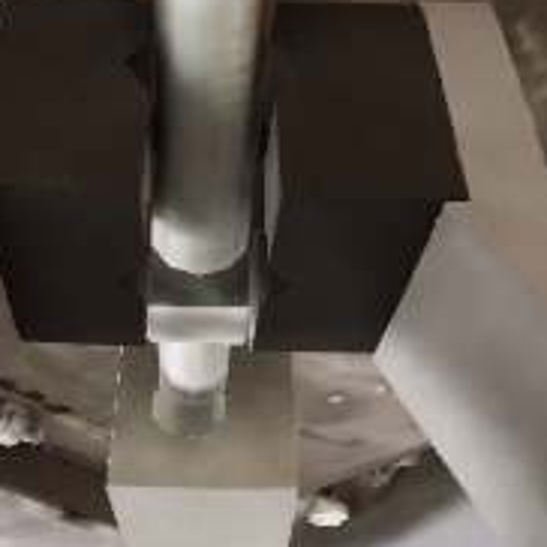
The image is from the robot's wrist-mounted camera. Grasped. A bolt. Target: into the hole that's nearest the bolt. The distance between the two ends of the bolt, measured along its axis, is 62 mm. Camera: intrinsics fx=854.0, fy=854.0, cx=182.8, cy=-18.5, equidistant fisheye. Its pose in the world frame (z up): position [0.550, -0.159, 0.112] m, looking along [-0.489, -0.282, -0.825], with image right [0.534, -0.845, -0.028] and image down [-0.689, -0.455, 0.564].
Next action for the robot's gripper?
Swing the bolt's rear end 4 degrees to the left, pivoting on its leading end. Shift the bolt 1 mm to the left and 1 mm nearer to the camera. Then push it straight in.
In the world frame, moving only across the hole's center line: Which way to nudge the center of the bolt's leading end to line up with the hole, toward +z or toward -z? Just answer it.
+z
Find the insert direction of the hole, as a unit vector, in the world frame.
[-0.82, -0.57, 0.00]
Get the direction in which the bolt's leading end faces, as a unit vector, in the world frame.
[-0.85, -0.52, 0.01]
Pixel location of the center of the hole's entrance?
(188, 406)
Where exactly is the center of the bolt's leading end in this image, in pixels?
(192, 381)
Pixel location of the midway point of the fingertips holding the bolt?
(207, 49)
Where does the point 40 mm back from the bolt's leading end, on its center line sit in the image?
(208, 57)
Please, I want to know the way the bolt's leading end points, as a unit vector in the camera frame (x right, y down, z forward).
[-0.02, 0.83, 0.56]
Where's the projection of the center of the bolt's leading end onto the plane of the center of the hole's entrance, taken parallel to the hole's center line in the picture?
(193, 398)
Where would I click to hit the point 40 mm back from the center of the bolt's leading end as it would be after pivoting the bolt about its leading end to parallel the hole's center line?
(167, 61)
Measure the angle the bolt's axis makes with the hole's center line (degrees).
4 degrees
